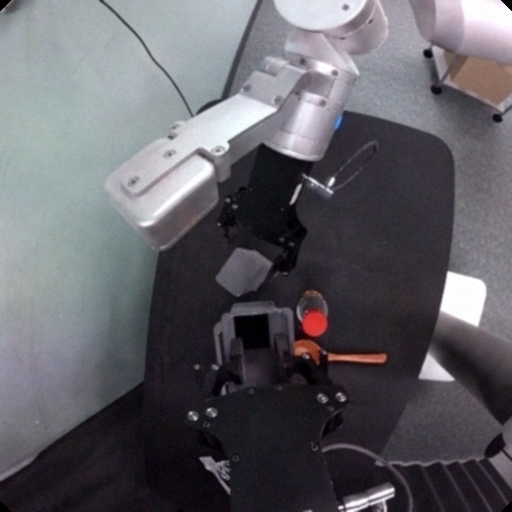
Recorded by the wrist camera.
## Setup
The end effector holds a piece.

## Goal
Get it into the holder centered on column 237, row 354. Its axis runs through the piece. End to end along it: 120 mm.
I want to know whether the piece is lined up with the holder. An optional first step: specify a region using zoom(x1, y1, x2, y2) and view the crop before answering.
zoom(150, 210, 340, 400)
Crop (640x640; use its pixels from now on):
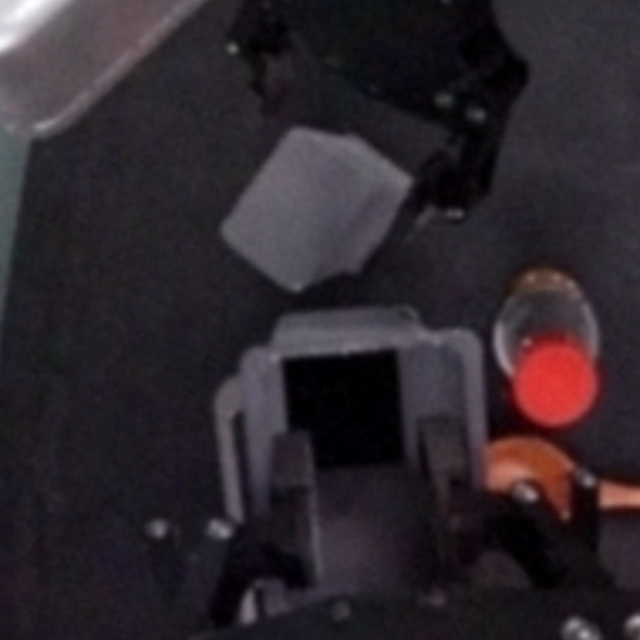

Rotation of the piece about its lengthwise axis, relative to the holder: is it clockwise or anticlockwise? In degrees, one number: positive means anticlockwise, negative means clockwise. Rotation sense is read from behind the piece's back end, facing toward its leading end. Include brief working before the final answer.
Across its leading end, its midline runs from (281, 395) to (402, 385)
Matched to the holder, that would run from (281, 395) to (402, 385)
So it's rolled about 0°
=> 0

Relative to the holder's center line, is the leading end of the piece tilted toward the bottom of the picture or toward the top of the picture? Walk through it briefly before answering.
Leading end at (341, 390)
50 mm back along its center line: (350, 419)
If it were straight, that would be at (306, 431)
The difference has a component of 13.1 px toward the top of the picture
At about 3.18 px/mm, that's 13.1 / 3.18 = 4.1 mm
Its back end leans asin(4.1 / 50) = 5° that way, so its leading end points toward the bottom of the picture
=> down

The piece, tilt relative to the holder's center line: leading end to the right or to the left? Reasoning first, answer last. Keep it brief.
Leading end at (341, 390)
50 mm back along its center line: (350, 419)
If it were straight, that would be at (306, 431)
The difference has a component of 42.9 px to the right
At about 3.3 px/mm, that's 42.9 / 3.3 = 13.0 mm
Its back end leans asin(13.0 / 50) = 15° that way, so its leading end points to the left
=> left

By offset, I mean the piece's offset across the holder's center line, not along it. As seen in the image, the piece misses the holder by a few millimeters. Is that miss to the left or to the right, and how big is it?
To the right, 20.2 mm

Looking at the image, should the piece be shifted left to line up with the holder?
Yes

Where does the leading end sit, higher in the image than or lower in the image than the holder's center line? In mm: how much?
41.5 mm higher

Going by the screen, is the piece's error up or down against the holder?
The error is up on the screen.

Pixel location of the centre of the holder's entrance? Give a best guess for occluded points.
(294, 486)

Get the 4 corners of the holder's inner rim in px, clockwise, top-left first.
(228, 409), (346, 408), (360, 559), (246, 556)

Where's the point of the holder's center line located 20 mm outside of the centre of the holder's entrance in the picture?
(279, 505)

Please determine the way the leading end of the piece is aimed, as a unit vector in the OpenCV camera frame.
[-0.07, 0.11, 0.99]

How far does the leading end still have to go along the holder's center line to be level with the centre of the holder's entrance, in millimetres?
Unclear from this far: probably 0 to 12 mm. A closer look would settle it.

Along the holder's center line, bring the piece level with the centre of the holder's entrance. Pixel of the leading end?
(346, 385)
